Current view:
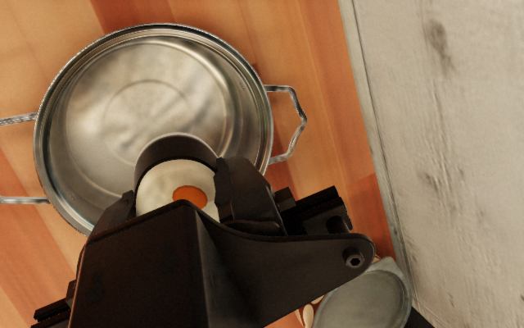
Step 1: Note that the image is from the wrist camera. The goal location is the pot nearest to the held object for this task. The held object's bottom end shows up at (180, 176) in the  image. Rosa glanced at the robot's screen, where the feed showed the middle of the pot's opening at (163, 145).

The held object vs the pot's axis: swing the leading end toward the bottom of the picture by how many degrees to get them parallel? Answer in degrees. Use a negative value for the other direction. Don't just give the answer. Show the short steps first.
Leading end at (180, 176)
10 mm back along its center line: (182, 189)
If it were straight, that would be at (187, 186)
The difference has a component of 2.4 px toward the bottom of the picture
At about 2.48 px/mm, that's 2.4 / 2.48 = 1.0 mm
Its rear end leans asin(1.0 / 10) = 6° that way, so its leading end points toward the top of the picture
=> 6
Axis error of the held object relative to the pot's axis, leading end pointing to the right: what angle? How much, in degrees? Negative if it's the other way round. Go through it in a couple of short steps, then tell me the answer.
Leading end at (180, 176)
10 mm back along its center line: (182, 189)
If it were straight, that would be at (187, 186)
The difference has a component of 4.8 px to the left
At about 2.69 px/mm, that's 4.8 / 2.69 = 1.8 mm
Its rear end leans asin(1.8 / 10) = 10° that way, so its leading end points to the right
=> 10
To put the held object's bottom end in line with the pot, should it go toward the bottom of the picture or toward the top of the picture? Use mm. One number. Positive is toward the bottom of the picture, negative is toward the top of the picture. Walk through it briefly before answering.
Leading end at (180, 176), pot at (163, 145)
Gap along the axis ≈ 20.1 mm
Pushed straight in, it lands at (168, 158)
Its miss has a component of 12.9 px toward the bottom of the picture
Scale that way ≈ 2.27 px/mm
Offset = 12.9 / 2.27 = 5.7 mm
=> -5.7
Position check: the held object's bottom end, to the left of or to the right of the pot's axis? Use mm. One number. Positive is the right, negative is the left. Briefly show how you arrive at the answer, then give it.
Leading end at (180, 176), pot at (163, 145)
Gap along the axis ≈ 20.1 mm
Pushed straight in, it lands at (168, 158)
Its miss has a component of 4.9 px to the right
Scale that way ≈ 2.42 px/mm
Offset = 4.9 / 2.42 = 2.0 mm
=> 2.0
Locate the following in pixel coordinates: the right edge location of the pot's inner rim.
(271, 131)
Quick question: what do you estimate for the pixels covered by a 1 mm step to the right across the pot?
2.4
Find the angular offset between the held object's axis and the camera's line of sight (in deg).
29 degrees
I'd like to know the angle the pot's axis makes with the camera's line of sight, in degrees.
23 degrees
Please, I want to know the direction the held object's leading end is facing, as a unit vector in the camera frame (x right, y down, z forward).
[-0.20, -0.46, 0.87]
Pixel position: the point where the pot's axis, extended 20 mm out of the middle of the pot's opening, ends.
(174, 163)
